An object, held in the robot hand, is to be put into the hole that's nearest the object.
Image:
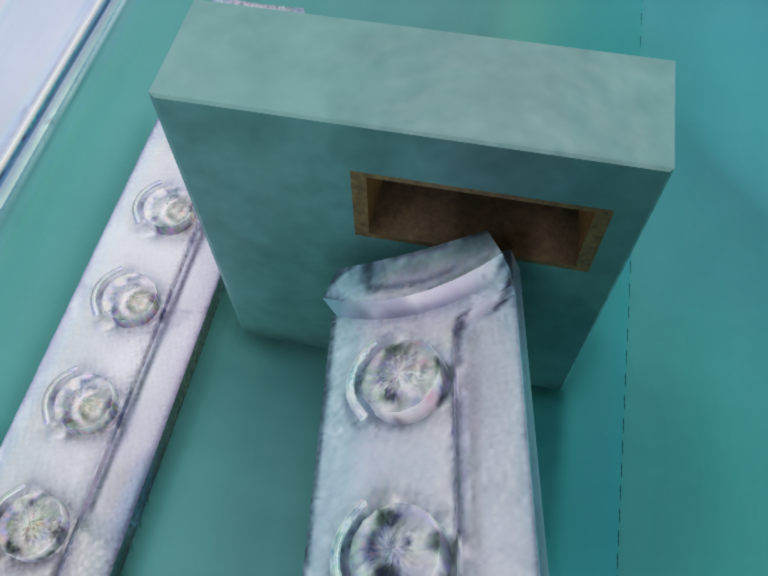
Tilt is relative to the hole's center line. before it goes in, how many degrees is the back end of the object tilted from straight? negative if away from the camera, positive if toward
+10°
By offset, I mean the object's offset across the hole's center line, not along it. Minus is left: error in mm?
-8.7 mm
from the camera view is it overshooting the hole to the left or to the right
to the left
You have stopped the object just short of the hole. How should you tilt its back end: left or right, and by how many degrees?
Left, 9°
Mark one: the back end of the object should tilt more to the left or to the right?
left
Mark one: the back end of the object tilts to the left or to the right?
right
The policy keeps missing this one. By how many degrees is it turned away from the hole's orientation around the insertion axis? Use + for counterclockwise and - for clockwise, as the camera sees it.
24°
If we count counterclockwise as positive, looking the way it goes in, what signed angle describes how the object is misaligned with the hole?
24°
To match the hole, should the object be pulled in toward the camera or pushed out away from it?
Pulled in
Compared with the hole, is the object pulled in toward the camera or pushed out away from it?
Pushed out
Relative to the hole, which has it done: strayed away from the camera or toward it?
away
